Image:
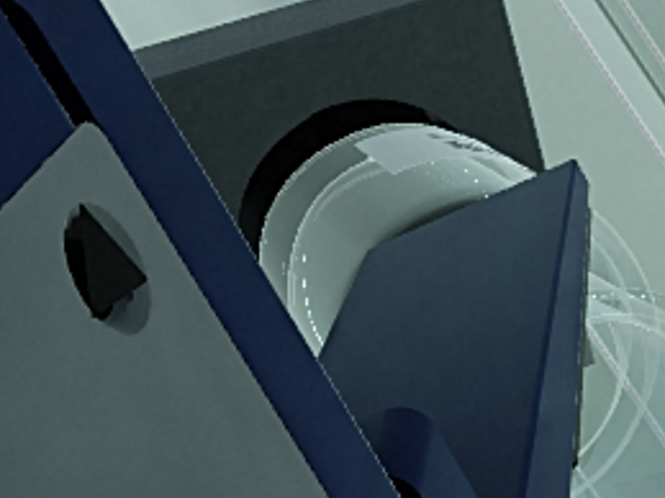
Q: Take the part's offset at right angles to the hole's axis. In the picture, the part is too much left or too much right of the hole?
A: Too much left

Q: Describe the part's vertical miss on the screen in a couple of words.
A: Too far up

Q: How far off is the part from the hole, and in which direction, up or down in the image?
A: 3.7 mm up
